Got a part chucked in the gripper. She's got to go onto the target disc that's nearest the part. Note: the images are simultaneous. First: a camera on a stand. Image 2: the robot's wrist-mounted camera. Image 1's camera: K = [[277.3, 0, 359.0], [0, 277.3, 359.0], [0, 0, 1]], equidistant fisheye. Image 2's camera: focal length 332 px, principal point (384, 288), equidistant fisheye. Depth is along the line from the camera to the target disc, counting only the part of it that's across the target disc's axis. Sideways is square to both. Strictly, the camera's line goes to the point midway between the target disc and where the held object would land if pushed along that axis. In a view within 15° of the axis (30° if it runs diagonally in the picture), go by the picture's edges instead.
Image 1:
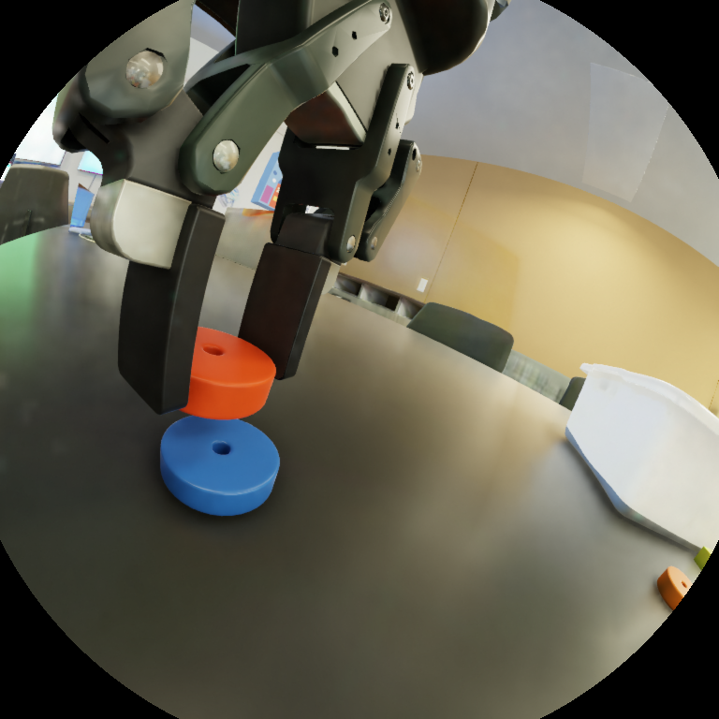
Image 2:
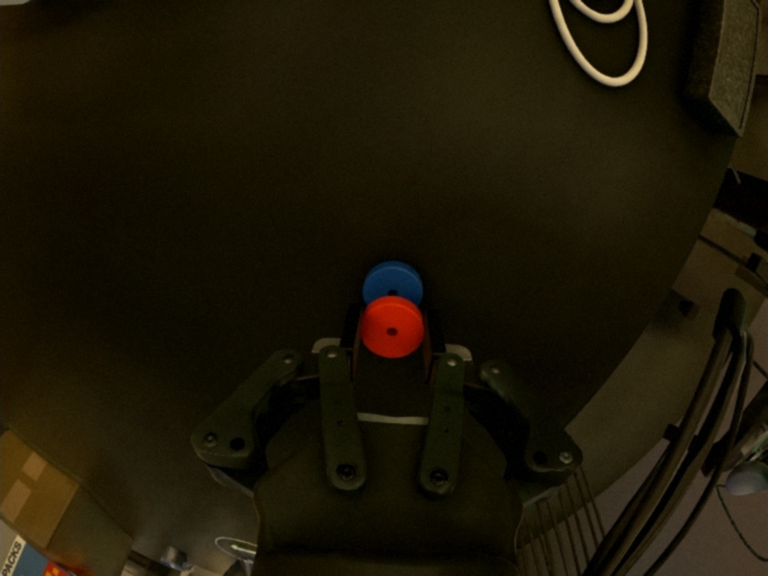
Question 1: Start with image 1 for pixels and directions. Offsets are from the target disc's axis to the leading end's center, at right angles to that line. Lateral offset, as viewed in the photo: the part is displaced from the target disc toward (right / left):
Left
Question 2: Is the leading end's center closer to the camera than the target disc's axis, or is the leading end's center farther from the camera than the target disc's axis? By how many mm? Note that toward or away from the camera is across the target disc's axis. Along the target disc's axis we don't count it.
farther, 6.3 mm
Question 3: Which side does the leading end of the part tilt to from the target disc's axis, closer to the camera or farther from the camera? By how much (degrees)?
farther, 1°
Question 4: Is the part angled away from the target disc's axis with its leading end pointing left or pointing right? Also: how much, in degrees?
left, 1°
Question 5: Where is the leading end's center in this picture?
(205, 382)
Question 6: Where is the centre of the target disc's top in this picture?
(221, 446)
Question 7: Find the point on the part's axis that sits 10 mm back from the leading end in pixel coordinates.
(212, 349)
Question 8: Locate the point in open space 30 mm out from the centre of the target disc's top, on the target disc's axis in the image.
(242, 347)
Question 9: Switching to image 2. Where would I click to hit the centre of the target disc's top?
(392, 294)
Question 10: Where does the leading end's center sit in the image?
(392, 322)
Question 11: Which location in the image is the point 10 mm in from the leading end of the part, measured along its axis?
(392, 332)
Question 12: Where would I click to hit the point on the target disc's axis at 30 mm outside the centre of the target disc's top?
(392, 322)
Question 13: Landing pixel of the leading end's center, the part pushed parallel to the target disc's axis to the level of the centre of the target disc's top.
(392, 308)
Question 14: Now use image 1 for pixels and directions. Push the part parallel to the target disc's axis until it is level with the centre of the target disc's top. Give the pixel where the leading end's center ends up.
(198, 428)
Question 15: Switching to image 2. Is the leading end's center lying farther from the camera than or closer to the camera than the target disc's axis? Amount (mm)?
farther, 9.8 mm
